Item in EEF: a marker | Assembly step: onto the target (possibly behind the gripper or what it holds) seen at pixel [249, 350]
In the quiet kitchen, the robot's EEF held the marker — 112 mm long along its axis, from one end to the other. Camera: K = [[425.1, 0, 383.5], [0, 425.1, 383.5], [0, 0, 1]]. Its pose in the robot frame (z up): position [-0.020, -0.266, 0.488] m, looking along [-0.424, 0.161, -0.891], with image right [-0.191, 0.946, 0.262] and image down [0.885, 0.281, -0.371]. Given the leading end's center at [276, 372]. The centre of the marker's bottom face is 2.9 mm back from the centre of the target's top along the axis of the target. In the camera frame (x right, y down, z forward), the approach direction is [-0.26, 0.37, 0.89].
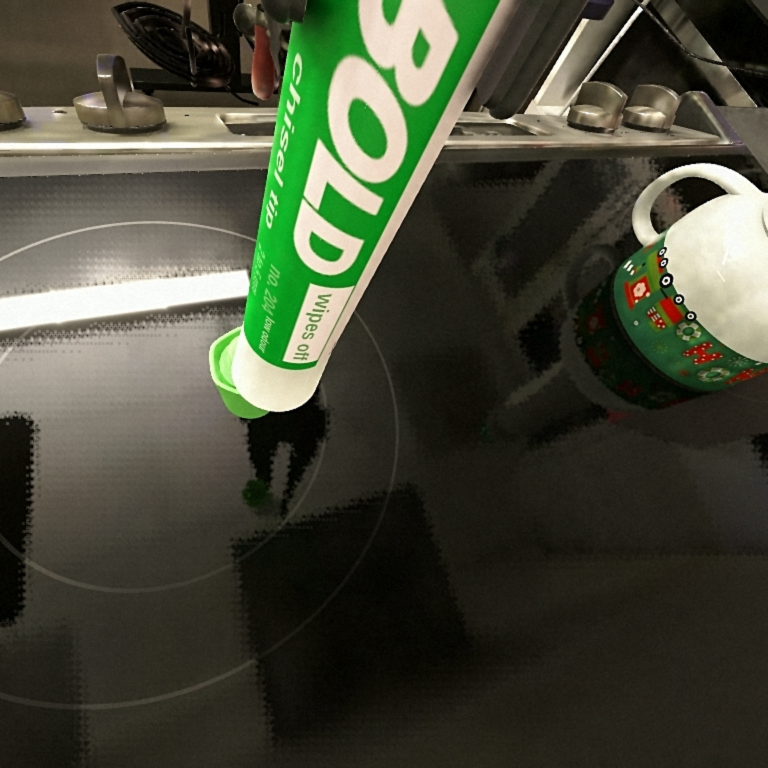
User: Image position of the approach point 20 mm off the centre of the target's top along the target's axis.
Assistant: [246, 304]
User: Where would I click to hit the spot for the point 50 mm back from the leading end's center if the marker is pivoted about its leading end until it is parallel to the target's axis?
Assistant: [291, 208]
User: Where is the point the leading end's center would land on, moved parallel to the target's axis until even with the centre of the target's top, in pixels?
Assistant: [275, 377]
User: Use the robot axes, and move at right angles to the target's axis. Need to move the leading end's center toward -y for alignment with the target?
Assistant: yes
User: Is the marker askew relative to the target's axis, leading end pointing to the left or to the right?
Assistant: left
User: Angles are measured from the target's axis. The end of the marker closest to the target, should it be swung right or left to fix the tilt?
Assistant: It should be swung right.
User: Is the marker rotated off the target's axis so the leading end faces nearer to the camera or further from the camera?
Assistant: nearer
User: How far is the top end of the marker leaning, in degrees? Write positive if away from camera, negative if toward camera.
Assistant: +3°
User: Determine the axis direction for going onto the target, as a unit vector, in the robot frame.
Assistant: [0.00, 0.00, -1.00]
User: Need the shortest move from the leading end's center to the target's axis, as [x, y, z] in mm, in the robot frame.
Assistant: [-4.6, -7.7, 0.0]
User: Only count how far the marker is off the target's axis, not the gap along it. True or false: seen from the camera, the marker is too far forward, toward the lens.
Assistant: True
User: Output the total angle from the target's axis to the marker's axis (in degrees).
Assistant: 7°
